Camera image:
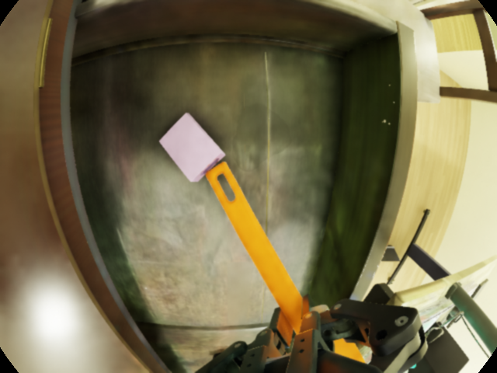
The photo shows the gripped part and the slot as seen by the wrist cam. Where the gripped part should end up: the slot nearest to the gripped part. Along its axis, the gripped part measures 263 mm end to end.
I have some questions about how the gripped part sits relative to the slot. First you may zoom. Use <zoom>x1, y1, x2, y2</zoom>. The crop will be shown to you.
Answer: <zoom>180, 130, 280, 230</zoom>
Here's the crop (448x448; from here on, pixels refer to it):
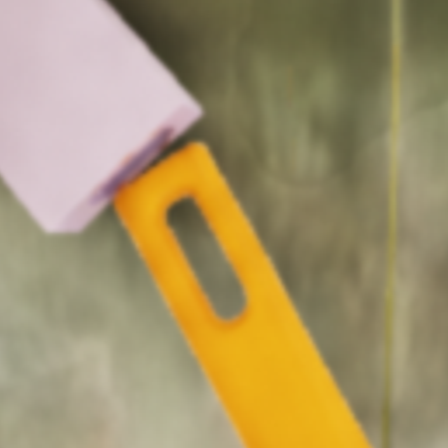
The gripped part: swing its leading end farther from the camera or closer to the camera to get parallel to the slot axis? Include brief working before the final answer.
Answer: If it were straight, the gripped part would be seen about 76° from end-on
It's seen about 68° from end-on
Its back end leans 76 - 68 = 8° closer to the camera, so its leading end points farther from the camera
=> closer
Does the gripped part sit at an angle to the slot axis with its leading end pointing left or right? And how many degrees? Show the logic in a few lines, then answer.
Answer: Leading end at (154, 168)
50 mm back along its center line: (280, 398)
If it were straight, that would be at (327, 367)
The difference has a component of 56.0 px left
At about 5.48 px/mm, that's 56.0 / 5.48 = 10.2 mm
Its back end leans asin(10.2 / 50) = 12° that way, so its leading end points right
=> 12° right
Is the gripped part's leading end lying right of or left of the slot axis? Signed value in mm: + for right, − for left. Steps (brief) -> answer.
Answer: Leading end at (154, 168), slot at (131, 166)
Gap along the axis ≈ 2.7 mm
Pushed straight in, it lands at (146, 158)
Its miss has a component of 16.9 px right
Scale that way ≈ 5.24 px/mm
Offset = 16.9 / 5.24 = 3.2 mm
=> 3.2
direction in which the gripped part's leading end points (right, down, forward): [-0.49, -0.84, 0.22]
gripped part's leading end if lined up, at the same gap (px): (139, 176)
